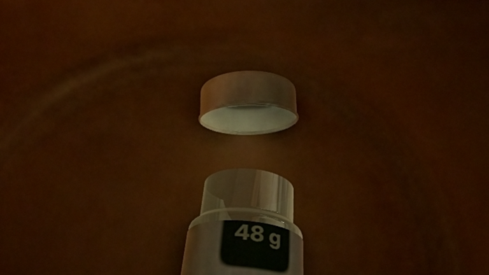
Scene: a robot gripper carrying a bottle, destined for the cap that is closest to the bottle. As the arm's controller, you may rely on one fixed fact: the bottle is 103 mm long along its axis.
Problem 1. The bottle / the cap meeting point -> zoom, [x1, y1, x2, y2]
[140, 35, 380, 275]
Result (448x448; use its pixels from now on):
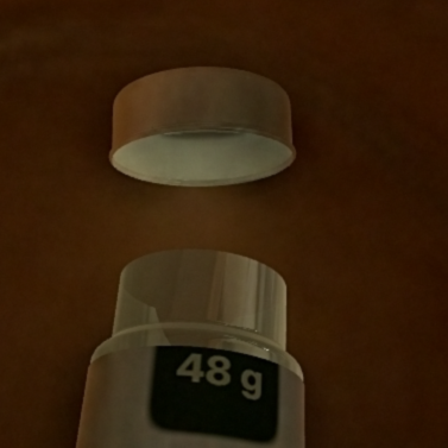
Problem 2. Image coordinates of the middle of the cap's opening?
(202, 160)
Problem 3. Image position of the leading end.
(203, 286)
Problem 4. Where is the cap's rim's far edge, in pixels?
(202, 185)
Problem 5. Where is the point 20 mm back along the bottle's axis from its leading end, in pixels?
(195, 377)
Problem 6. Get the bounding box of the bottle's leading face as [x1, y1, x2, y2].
[120, 248, 286, 318]
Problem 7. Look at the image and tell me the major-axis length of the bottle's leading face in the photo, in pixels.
166
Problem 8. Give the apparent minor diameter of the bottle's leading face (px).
68
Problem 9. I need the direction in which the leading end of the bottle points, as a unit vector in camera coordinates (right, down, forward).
[0.08, -0.85, 0.52]
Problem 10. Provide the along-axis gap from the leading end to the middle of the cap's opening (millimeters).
26.8
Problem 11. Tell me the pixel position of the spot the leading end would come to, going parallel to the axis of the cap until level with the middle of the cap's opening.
(200, 168)
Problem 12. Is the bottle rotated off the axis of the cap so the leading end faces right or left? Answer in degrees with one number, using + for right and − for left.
4.9
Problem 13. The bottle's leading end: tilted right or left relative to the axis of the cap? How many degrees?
4.9 degrees right
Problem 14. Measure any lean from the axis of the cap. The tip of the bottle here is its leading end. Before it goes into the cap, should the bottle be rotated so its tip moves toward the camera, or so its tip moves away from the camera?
It should be rotated so its tip moves toward the camera.
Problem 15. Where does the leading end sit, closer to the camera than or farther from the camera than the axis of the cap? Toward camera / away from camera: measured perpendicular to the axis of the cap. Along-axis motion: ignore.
Farther
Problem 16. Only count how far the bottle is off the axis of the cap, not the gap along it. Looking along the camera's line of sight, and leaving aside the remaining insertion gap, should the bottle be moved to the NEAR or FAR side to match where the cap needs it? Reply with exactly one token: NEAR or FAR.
NEAR
